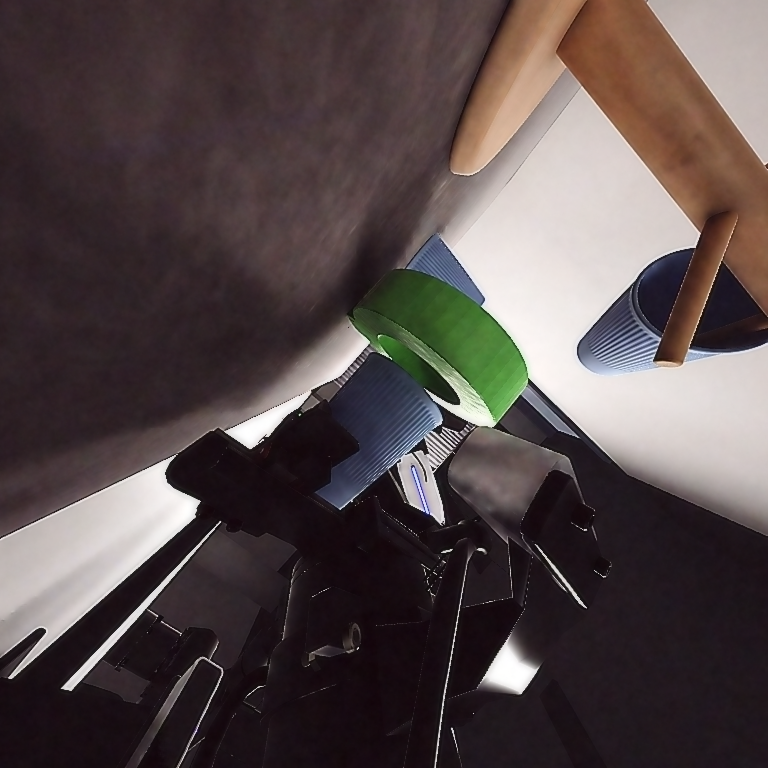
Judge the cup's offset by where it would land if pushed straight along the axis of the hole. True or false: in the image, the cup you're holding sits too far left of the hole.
False

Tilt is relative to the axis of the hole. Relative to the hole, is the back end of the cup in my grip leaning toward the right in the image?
No

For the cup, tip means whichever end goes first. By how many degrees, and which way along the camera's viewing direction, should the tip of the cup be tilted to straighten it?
9° toward the camera
